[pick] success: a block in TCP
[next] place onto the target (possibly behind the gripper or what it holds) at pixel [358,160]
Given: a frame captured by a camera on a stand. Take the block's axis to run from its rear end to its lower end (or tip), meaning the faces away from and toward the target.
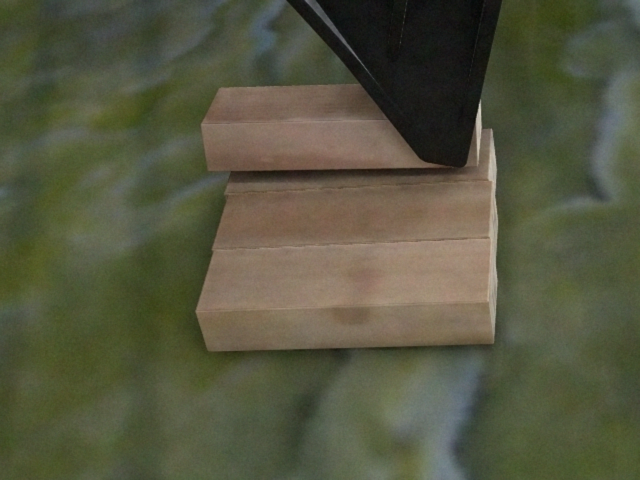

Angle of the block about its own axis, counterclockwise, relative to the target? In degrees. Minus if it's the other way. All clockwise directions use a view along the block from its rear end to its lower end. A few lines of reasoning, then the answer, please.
Across its lower end, its midline runs from (216, 152) to (479, 147)
Matched to the target, that would run from (216, 151) to (479, 148)
So it's rolled about 1° counterclockwise
=> 1
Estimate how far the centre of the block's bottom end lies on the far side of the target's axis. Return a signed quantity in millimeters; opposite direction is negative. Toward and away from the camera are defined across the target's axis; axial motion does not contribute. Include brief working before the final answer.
Lower end at (345, 149), target at (358, 160)
Gap along the axis ≈ 5.1 mm
Pushed straight on, it lands at (348, 164)
Its miss has a component of 1.8 px to the near side
Scale that way ≈ 2.06 px/mm
Offset = 1.8 / 2.06 = 0.9 mm
=> -0.9
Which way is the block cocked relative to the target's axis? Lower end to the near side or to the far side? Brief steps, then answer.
If it were straight, the block would be seen about 55° from end-on
It's seen about 64° from end-on
Its rear end leans 64 - 55 = 9° to the far side, so its lower end points to the near side
=> Near side
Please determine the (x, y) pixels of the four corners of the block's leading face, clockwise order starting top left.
(225, 133), (481, 128), (477, 167), (207, 172)
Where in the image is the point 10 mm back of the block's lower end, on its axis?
(342, 117)
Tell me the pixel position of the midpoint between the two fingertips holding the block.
(443, 142)
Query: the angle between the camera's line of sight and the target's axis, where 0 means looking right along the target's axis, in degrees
54
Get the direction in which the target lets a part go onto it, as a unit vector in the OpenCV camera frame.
[0.17, 0.76, 0.62]
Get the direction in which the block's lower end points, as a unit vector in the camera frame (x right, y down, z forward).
[0.09, 0.86, 0.50]
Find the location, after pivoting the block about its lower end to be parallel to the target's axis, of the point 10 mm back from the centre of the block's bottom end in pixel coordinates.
(340, 120)
